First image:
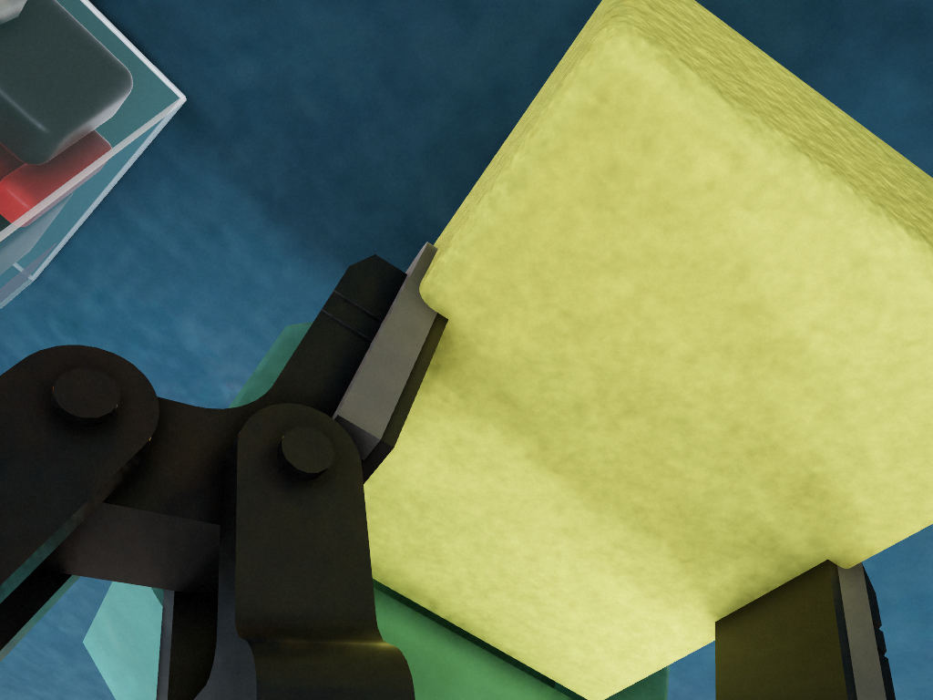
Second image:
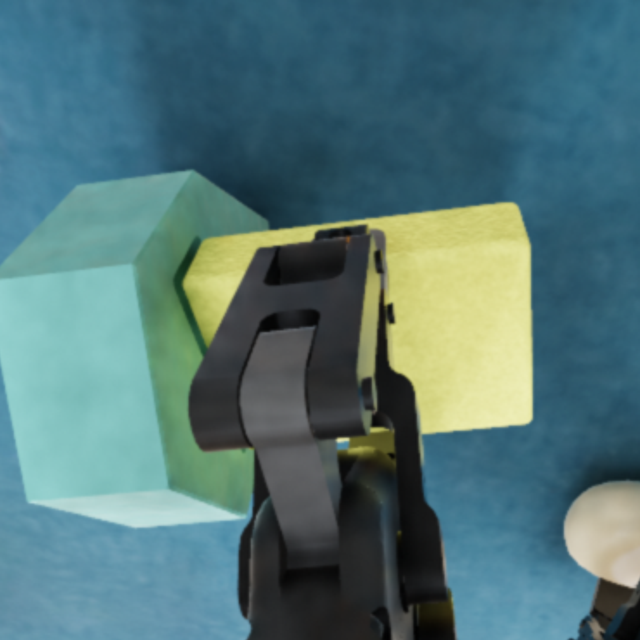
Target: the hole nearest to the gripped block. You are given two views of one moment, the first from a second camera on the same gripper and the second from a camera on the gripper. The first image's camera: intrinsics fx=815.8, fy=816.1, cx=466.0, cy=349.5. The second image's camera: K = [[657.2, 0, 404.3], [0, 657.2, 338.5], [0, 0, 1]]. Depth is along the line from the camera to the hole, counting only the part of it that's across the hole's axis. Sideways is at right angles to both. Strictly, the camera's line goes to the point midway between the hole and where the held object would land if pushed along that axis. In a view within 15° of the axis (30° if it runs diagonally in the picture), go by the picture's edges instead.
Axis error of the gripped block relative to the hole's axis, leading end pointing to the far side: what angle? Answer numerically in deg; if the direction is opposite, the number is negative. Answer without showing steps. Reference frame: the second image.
-1
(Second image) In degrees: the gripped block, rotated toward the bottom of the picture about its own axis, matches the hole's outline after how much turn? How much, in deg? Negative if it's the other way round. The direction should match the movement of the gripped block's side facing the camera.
0
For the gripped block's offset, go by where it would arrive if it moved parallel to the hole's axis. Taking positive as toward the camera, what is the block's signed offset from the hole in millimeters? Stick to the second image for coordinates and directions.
+2.3 mm
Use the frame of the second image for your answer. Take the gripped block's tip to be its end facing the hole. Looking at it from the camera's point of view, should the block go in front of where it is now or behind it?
behind
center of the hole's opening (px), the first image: (456, 556)
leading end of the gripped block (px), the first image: (452, 558)
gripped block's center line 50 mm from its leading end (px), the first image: (615, 411)
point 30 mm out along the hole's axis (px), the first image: (542, 478)
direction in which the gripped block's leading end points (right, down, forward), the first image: [-0.49, 0.59, 0.64]
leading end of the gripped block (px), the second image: (224, 350)
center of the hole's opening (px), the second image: (221, 349)
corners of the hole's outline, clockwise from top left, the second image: (197, 231), (259, 400), (244, 457), (171, 281)
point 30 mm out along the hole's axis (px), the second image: (310, 340)
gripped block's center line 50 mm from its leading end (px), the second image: (375, 334)
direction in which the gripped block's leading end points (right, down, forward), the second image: [-0.99, 0.10, 0.07]
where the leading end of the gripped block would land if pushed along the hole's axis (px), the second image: (219, 350)
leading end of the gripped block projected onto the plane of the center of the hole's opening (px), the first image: (448, 561)
